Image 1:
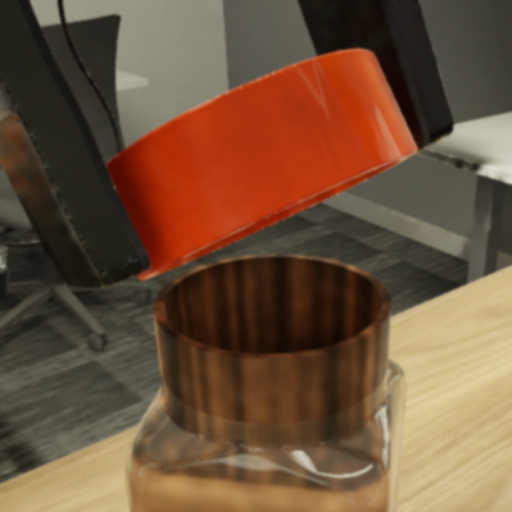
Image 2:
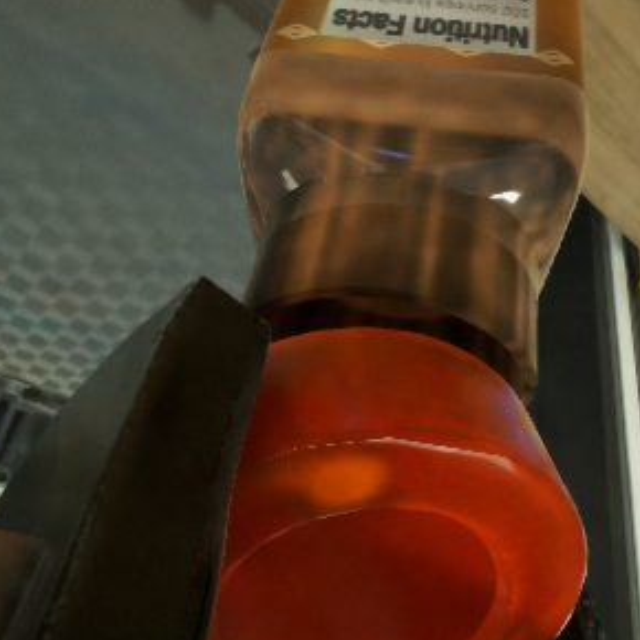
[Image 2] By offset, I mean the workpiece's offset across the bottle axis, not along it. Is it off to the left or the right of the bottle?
left
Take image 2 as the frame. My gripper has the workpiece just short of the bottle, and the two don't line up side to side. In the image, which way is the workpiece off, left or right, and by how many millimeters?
Left, 1.5 mm
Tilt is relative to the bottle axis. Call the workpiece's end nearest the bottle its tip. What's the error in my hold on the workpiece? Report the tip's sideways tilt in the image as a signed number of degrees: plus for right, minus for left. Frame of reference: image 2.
-13°
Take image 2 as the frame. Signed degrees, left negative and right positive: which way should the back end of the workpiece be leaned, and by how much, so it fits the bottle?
-13°
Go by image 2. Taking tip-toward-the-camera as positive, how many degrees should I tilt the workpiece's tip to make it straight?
30 degrees
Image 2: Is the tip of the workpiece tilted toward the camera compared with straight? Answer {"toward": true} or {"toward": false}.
{"toward": false}
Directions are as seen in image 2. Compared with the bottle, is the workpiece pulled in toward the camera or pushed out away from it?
Pushed out
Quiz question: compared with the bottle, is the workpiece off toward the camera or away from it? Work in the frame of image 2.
Away from it
